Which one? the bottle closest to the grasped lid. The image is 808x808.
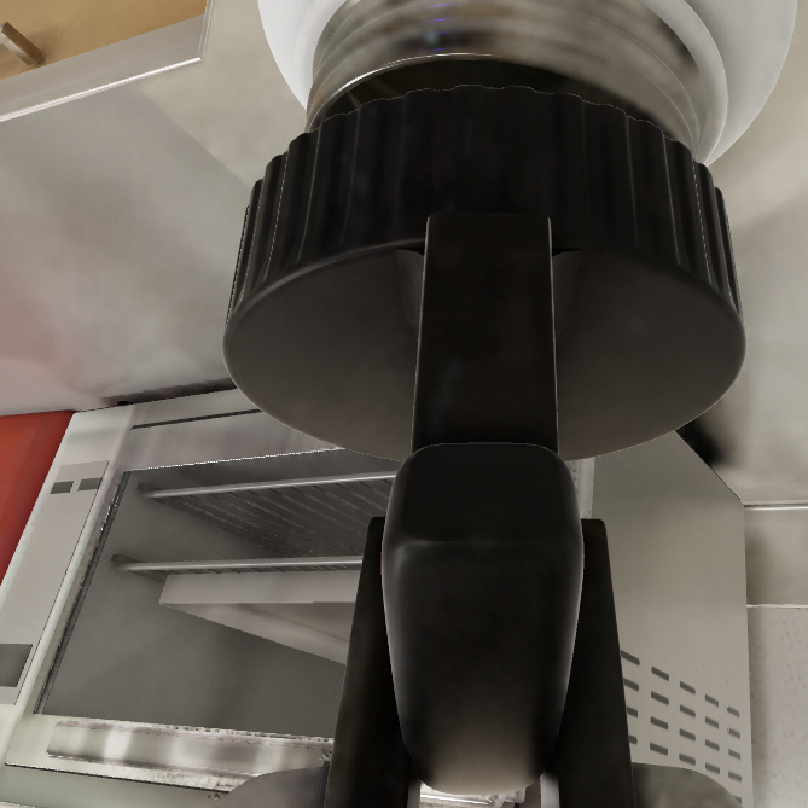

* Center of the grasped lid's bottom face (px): (488, 246)
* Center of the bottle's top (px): (494, 194)
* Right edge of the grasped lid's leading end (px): (716, 258)
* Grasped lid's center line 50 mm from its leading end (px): (485, 611)
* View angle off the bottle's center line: 54 degrees
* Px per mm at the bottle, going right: 6.8
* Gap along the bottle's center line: 6.0 mm
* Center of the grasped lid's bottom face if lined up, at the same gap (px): (489, 228)
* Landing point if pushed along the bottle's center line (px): (493, 213)
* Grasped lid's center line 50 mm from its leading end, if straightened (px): (431, 609)
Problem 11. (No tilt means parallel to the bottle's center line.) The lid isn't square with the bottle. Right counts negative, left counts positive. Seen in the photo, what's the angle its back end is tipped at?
-7°
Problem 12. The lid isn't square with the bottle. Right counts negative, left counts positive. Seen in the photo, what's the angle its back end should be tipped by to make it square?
7°
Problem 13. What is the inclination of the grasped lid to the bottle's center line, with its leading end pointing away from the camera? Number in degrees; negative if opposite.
1
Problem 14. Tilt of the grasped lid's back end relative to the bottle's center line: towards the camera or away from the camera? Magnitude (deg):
Towards, 1 degree
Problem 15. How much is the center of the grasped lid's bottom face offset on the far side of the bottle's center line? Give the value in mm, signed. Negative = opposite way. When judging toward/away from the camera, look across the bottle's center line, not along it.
4.8
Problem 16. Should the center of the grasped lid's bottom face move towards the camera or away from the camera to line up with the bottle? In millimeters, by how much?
Towards, 4.8 mm
